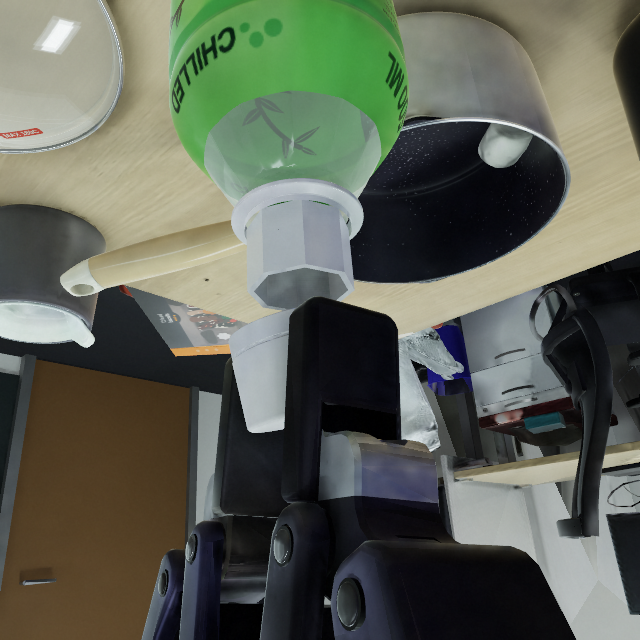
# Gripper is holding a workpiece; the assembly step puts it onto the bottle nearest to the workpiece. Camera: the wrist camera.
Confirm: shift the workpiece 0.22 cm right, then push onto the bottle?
Not yet. Swing the workpiece's back end 10.7° left and 8.1° towards the camera, pivoting on its leading end. Then make that move, and push it straight on.
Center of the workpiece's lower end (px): (293, 326)
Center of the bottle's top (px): (301, 290)
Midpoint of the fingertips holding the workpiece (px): (304, 337)
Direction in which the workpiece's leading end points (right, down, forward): [-0.25, -0.94, 0.25]
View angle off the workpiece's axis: 75.2°
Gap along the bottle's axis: 0.89 cm
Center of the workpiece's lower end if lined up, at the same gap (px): (303, 326)
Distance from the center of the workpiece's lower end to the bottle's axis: 0.22 cm
